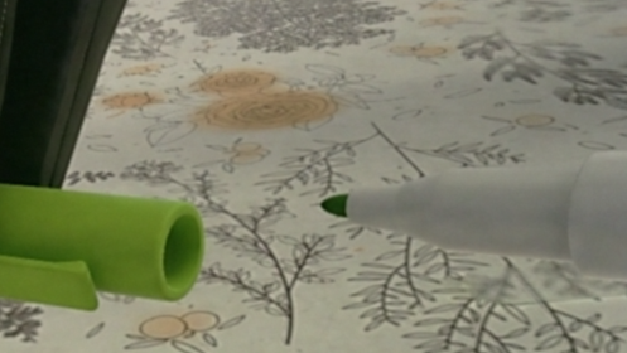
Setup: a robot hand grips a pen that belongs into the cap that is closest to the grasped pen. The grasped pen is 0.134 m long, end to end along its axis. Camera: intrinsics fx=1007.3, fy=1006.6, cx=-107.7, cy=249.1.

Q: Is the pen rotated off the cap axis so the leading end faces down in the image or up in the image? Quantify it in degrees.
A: down, 2 degrees
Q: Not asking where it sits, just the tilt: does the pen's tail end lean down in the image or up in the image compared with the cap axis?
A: up
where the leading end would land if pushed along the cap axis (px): (185, 193)
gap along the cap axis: 14.4 mm
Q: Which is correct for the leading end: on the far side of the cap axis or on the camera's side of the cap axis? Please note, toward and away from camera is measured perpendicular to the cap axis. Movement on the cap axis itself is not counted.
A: camera's side
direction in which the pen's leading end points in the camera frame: [-0.59, -0.07, 0.80]
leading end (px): (321, 204)
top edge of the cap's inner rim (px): (186, 214)
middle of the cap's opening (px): (181, 252)
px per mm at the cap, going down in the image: 9.1
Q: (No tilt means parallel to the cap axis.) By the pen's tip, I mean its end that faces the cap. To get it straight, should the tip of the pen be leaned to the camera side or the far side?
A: Lean it 12° to the camera side.
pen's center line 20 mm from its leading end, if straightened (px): (558, 225)
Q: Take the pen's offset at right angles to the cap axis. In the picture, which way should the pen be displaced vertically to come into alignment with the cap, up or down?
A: Down
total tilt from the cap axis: 12 degrees
